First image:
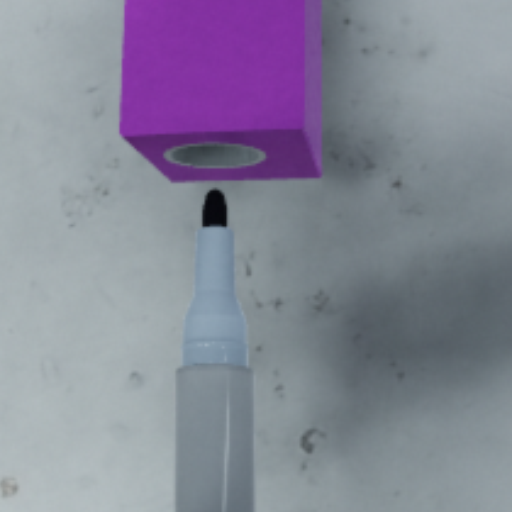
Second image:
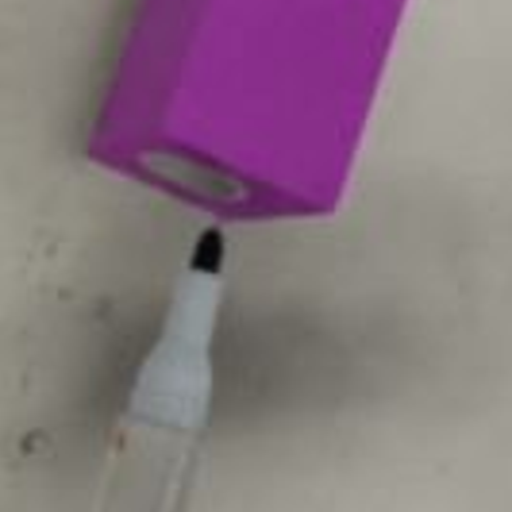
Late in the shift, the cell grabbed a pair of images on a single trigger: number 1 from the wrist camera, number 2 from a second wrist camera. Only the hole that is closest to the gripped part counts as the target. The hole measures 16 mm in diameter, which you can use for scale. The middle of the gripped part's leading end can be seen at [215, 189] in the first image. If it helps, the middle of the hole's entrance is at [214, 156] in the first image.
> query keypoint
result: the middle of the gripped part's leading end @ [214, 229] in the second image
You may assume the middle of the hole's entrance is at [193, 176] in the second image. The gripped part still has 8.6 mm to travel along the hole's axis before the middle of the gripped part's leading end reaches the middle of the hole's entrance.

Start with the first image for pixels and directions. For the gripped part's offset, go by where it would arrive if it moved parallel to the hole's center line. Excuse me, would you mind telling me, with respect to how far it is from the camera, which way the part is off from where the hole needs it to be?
Too near the camera
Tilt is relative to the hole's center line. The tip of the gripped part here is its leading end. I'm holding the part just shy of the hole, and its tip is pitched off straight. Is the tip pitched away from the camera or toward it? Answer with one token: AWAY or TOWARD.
AWAY
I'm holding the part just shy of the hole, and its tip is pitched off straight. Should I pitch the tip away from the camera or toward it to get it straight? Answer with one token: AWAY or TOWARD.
TOWARD
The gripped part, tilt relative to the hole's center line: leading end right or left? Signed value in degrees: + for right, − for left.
0
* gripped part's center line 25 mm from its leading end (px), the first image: [214, 333]
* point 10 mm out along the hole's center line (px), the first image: [214, 209]
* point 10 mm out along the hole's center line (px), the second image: [172, 233]
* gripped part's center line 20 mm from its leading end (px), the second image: [182, 354]
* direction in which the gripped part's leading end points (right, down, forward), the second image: [0.24, -0.95, 0.21]
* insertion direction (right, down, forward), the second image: [0.33, -0.94, 0.11]
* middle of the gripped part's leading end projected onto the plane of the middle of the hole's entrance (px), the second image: [232, 177]
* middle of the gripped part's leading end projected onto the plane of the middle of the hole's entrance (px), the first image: [215, 140]
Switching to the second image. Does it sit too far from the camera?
No.
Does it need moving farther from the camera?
Yes.
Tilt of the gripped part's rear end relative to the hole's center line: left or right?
right
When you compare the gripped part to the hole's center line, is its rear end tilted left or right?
right
